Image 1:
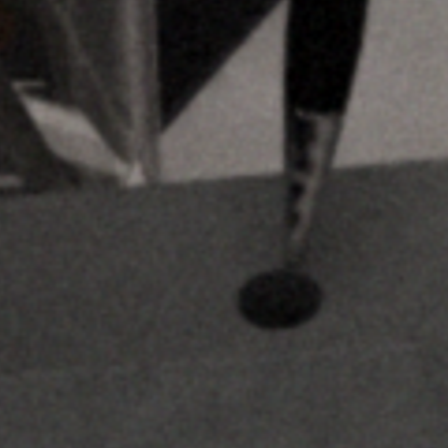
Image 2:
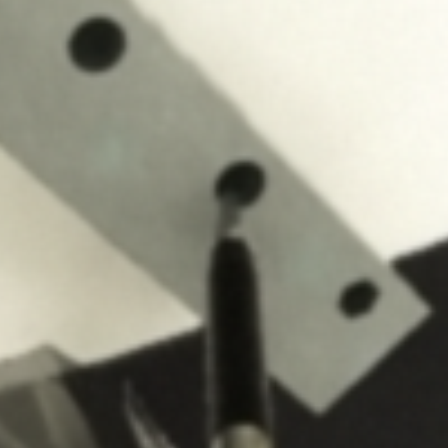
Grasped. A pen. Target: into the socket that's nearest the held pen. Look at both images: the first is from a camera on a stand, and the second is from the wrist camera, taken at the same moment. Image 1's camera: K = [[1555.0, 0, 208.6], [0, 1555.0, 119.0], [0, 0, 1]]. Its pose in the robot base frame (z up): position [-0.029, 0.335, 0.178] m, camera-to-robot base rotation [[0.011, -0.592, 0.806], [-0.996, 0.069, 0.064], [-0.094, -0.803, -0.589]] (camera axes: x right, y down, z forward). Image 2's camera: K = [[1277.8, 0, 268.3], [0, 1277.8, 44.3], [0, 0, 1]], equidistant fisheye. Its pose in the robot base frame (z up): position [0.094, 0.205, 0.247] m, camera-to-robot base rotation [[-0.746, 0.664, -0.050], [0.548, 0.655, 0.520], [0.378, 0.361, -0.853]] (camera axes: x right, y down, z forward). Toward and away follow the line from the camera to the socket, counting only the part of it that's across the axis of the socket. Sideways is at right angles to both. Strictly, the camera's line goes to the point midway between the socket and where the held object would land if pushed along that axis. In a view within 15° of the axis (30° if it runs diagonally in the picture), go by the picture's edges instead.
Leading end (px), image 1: (294, 266)
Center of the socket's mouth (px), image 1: (279, 299)
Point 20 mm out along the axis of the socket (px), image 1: (267, 162)
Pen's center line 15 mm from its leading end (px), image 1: (309, 145)
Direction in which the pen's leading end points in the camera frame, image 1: [-0.10, 0.93, 0.35]
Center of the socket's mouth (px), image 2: (240, 185)
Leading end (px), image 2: (228, 194)
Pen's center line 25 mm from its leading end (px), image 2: (232, 271)
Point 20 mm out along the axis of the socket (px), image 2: (282, 238)
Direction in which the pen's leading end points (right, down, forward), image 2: [-0.05, -0.40, 0.91]
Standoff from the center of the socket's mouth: 2.6 mm
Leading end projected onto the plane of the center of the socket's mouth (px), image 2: (223, 188)
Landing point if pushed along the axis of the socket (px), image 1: (295, 282)

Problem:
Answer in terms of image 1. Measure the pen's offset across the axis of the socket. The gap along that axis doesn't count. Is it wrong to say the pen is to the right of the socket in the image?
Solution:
No

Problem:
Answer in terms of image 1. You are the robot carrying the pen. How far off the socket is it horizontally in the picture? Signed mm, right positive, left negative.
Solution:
+2.0 mm

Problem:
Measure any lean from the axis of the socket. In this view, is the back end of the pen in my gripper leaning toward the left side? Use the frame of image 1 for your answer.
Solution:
No

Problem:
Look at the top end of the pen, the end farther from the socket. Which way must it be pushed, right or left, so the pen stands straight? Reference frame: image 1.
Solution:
Left

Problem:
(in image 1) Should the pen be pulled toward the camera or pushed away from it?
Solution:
pulled

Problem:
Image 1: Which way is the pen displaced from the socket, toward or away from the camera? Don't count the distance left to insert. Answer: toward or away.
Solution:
away

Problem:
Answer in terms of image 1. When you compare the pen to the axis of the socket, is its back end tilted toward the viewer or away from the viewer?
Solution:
Away

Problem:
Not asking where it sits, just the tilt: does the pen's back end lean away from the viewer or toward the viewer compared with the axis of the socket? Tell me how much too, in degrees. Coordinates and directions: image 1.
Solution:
16 degrees away

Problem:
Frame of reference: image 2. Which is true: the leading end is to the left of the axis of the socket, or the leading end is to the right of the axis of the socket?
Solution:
Left
